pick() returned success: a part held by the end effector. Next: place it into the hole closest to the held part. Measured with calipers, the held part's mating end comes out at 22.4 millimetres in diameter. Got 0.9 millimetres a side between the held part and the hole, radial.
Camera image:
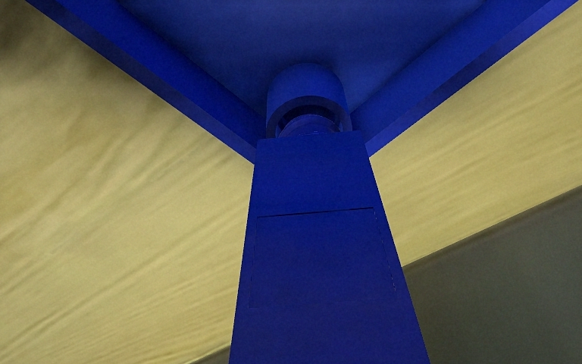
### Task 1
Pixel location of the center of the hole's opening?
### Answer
(309, 134)
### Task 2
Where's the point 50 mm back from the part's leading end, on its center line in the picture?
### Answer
(317, 231)
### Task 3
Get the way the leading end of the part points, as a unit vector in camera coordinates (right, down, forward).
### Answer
[0.00, -0.55, 0.84]
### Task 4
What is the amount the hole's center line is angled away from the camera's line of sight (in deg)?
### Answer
34°
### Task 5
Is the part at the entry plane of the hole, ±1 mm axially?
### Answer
No
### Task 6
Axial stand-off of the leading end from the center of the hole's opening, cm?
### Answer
0.7 cm
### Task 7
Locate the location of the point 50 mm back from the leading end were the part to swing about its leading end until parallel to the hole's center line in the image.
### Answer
(319, 248)
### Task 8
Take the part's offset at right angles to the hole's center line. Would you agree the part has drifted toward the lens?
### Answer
Yes
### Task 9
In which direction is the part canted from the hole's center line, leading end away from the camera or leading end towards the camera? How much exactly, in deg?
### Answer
Away, 7°
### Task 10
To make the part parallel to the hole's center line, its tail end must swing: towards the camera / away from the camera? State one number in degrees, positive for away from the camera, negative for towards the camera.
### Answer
7
